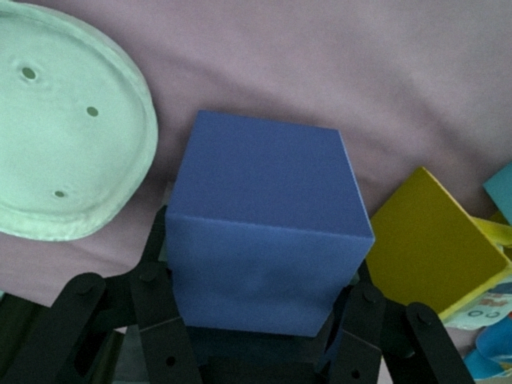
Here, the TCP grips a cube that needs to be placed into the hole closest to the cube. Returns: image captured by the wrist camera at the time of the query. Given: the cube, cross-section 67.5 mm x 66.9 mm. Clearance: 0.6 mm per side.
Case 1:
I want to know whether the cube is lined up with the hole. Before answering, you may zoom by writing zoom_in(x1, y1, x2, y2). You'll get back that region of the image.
zoom_in(40, 100, 320, 380)
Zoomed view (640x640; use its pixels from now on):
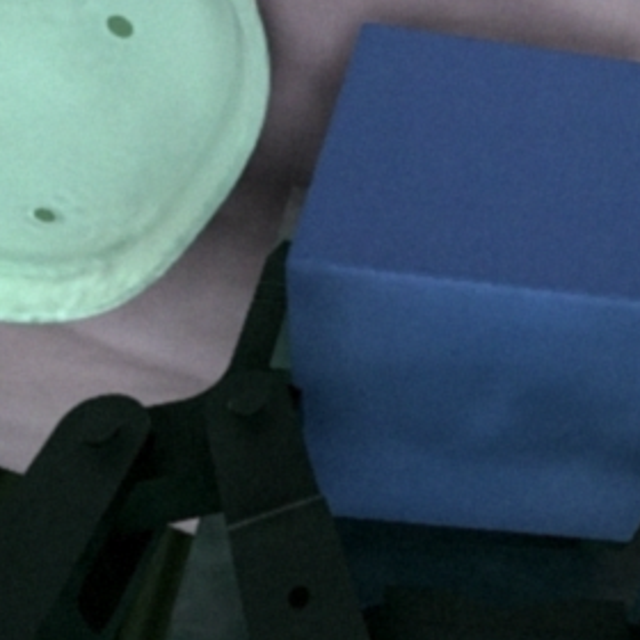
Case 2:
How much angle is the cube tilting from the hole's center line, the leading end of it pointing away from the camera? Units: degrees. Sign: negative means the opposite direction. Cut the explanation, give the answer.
-3
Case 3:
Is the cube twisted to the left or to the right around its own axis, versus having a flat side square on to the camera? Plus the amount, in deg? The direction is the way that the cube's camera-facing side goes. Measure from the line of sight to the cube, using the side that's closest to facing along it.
right, 9°
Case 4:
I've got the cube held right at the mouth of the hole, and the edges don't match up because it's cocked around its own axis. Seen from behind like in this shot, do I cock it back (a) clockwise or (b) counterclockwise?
b
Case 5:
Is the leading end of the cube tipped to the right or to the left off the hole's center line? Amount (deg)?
left, 1°
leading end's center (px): (473,386)
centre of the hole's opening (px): (468,395)
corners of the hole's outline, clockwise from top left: (344,272), (594,293), (625,551), (296,535)
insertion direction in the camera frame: [-0.13, 0.70, 0.70]
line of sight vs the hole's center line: 31°
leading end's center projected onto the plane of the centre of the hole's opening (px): (471,397)
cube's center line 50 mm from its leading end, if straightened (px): (504,243)
